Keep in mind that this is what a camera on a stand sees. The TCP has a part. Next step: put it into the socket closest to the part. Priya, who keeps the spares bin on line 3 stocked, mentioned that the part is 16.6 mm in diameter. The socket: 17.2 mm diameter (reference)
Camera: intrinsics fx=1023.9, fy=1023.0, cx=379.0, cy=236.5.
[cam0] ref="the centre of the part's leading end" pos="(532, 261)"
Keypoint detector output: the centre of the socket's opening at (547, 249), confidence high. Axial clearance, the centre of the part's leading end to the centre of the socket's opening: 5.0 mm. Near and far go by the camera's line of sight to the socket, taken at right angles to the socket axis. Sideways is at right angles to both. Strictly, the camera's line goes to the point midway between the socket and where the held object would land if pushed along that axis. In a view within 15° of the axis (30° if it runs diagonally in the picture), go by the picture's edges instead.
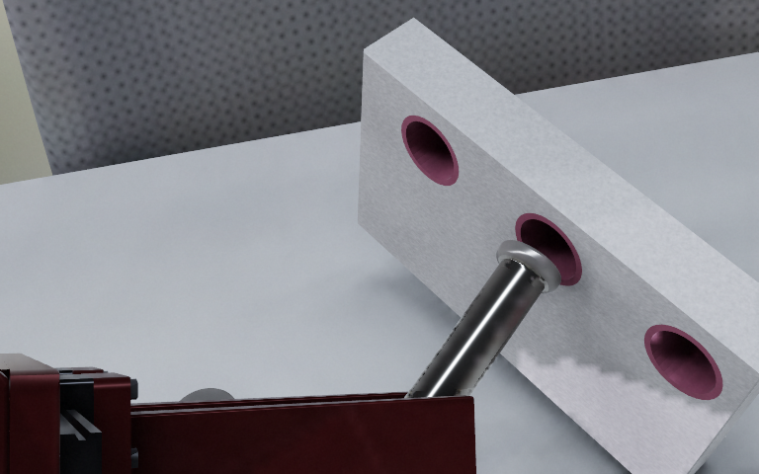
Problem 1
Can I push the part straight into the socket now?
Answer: No. Swing the part's tail end 14° up in the image and 8° towards the camera, pivoting on its leading end. Then push it straight in.
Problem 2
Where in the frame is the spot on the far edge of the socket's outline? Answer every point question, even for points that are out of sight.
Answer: (533, 261)
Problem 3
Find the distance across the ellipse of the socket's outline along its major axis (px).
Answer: 73 px
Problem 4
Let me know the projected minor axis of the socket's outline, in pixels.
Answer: 38 px
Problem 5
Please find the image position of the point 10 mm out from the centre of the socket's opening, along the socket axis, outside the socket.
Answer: (519, 273)
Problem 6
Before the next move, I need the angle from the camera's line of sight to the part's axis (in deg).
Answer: 69°
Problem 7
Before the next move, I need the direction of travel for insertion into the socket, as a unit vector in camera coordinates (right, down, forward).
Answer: [0.73, -0.54, 0.41]
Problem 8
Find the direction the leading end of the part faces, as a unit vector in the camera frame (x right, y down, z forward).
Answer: [0.58, -0.76, 0.30]
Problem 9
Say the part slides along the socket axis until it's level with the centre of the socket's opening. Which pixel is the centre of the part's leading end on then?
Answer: (546, 249)
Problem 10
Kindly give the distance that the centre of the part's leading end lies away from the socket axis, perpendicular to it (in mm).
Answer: 0 mm
